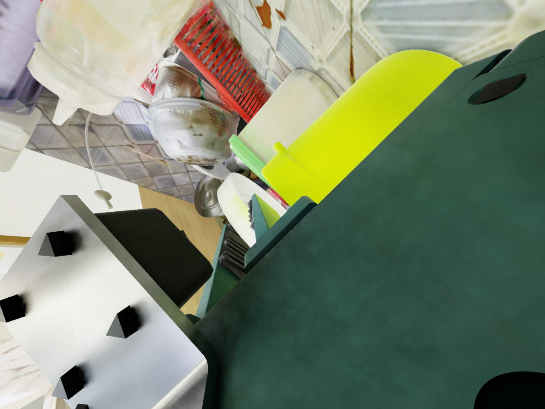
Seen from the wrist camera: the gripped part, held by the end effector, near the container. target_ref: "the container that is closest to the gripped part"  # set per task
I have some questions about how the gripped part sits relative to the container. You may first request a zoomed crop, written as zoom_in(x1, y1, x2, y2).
zoom_in(170, 60, 420, 310)
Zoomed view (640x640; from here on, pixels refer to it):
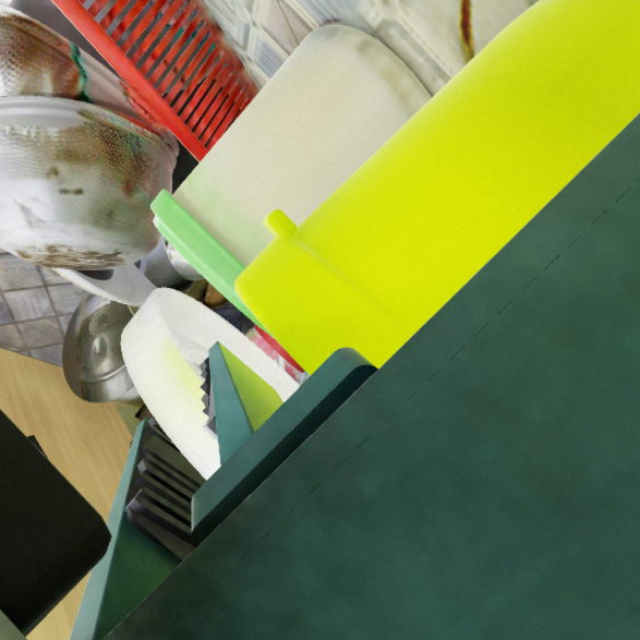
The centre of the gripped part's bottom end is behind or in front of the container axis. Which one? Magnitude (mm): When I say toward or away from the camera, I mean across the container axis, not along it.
Unclear from this view: probably between 18.0 mm in front and 6.0 mm behind. A closer look or another angle would help.
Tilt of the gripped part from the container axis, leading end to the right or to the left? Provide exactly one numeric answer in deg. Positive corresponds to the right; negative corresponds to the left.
0
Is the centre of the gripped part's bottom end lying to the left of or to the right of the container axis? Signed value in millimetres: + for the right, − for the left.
-15.8
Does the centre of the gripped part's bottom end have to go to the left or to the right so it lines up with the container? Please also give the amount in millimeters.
Right, 15.8 mm
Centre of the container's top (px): (345, 390)
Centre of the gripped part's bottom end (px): (282, 397)
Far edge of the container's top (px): (347, 382)
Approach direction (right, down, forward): [0.68, -0.71, -0.16]
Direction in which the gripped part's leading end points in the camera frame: [0.69, -0.71, -0.17]
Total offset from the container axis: 16.7 mm
